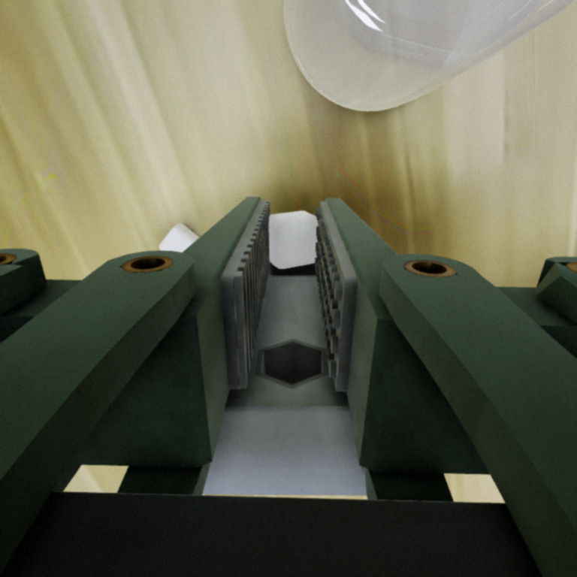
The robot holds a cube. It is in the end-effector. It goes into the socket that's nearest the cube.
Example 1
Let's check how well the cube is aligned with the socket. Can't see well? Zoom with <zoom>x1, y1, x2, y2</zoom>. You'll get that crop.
<zoom>220, 170, 340, 290</zoom>
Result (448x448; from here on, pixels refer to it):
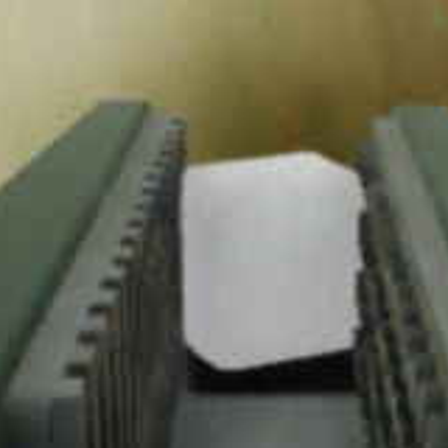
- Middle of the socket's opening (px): (277, 362)
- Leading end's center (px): (270, 344)
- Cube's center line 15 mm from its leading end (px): (264, 182)
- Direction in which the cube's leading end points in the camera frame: [0.04, 0.91, 0.42]
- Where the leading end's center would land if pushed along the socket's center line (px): (270, 375)

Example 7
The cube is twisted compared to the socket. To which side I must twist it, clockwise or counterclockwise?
Clockwise

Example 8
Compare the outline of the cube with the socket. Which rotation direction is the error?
Counterclockwise

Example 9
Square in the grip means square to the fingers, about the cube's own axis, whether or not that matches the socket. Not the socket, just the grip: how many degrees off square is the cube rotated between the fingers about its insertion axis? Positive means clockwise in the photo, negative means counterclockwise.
-23.9°

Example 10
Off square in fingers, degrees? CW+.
-23.9°

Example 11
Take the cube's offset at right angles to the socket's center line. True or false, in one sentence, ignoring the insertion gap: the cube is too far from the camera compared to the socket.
False, it is not too far from the camera.

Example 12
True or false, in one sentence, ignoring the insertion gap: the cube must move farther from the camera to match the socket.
True, it must move farther from the camera.

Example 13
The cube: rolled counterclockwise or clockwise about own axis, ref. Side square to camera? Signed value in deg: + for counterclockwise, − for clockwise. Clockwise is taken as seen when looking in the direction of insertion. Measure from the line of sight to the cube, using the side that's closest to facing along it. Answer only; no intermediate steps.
22.6

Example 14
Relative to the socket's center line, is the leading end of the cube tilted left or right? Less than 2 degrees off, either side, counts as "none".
none
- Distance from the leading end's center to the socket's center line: 3.3 mm
